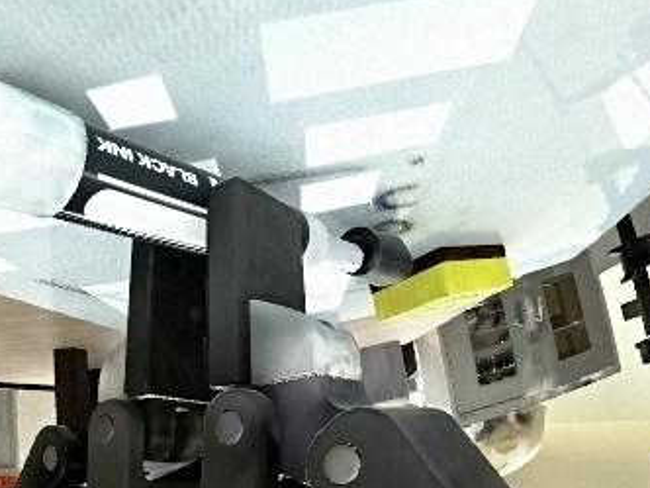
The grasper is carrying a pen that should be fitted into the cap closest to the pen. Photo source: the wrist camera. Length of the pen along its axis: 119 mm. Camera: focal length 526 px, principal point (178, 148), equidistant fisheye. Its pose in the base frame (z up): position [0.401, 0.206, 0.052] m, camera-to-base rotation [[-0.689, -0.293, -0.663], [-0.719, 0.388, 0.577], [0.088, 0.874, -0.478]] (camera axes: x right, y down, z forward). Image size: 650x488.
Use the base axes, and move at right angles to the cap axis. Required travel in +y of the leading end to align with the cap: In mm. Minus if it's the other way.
-2
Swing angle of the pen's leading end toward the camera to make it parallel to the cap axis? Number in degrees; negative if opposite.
-1
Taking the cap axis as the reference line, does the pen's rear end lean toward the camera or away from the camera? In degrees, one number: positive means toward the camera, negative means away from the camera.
-1
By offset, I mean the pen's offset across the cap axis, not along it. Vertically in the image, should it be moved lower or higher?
Higher
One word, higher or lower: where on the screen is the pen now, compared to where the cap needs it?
lower
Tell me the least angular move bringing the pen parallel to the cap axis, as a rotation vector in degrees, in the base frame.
[0, 0, -1]
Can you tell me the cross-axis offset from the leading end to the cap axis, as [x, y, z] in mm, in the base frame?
[0.0, -1.7, -2.2]
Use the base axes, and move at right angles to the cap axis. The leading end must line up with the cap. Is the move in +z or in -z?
-z
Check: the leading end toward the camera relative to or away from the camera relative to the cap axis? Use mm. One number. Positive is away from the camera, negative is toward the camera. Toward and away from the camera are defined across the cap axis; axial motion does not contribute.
0
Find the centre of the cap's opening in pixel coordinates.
(357, 251)
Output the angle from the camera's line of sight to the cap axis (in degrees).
26
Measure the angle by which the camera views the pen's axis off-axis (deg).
28
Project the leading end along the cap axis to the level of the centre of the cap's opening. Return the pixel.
(354, 259)
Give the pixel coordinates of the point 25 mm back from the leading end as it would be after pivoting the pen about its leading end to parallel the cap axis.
(309, 246)
